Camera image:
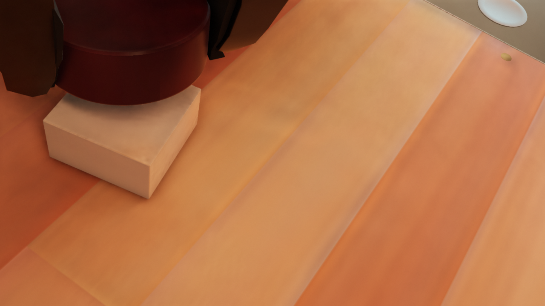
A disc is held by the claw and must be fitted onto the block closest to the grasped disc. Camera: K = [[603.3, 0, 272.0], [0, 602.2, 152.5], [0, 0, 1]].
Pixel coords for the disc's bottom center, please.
[126, 56]

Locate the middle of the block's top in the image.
[125, 103]

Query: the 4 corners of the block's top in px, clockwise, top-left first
[104, 48], [202, 88], [150, 167], [40, 120]

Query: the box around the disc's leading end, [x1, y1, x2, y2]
[42, 12, 206, 108]

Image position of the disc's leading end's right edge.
[206, 55]

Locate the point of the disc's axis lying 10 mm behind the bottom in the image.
[124, 22]

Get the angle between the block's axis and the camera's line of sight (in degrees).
41

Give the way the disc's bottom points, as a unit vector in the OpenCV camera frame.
[-0.11, 0.71, 0.70]

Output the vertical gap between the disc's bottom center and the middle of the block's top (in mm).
10

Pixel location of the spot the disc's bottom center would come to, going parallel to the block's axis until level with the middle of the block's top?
[127, 82]

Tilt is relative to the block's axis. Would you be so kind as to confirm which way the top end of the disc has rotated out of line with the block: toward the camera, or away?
Away

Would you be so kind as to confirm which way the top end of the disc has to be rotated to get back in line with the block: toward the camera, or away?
Toward

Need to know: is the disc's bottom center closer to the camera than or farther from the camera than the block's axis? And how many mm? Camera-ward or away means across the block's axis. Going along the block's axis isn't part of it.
7 mm farther

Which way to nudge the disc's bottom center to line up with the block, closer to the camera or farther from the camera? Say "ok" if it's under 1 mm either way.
Closer

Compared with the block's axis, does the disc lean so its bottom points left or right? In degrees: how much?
2 degrees right

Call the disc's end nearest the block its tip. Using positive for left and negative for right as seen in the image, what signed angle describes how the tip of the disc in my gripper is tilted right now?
-2°
